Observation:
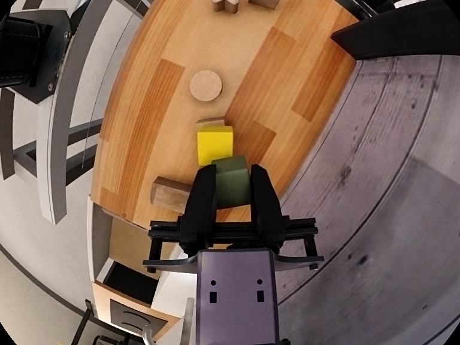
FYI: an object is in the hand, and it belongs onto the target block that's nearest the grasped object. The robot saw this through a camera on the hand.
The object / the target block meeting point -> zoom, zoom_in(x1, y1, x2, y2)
zoom_in(180, 110, 300, 230)
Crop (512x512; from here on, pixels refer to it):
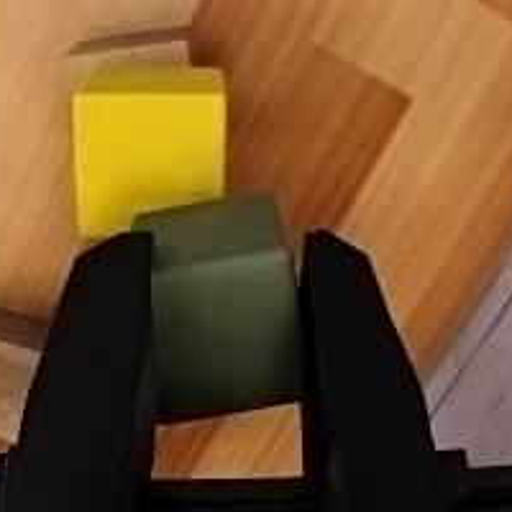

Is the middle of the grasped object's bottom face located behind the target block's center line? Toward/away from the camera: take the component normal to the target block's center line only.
yes

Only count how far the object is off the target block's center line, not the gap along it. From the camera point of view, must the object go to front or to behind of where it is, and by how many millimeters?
To front, 17.3 mm

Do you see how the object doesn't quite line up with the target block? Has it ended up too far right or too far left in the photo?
It's ended up too far right.

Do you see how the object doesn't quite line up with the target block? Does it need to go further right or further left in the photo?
It needs to go further left.

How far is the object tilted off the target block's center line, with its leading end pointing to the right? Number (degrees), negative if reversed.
0

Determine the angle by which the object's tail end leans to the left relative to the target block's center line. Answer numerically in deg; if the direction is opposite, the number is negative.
0

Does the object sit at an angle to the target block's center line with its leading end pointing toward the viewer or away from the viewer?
toward

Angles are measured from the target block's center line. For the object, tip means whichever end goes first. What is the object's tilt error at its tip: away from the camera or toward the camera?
The tip is off by 2° toward the camera.

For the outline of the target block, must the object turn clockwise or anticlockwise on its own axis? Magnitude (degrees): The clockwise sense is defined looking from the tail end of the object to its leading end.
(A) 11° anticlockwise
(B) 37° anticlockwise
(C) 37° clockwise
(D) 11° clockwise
D

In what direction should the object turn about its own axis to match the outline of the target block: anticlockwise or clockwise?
clockwise

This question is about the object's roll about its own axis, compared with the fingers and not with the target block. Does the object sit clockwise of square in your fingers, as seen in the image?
No

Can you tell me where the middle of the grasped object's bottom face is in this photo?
[217, 269]

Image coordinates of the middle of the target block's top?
[149, 169]

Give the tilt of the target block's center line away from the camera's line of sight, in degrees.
17°

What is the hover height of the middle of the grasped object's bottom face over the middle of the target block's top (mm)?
3.6 mm

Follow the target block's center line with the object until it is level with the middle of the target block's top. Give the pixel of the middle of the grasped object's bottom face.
[217, 261]

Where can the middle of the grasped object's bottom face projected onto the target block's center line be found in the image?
[148, 174]
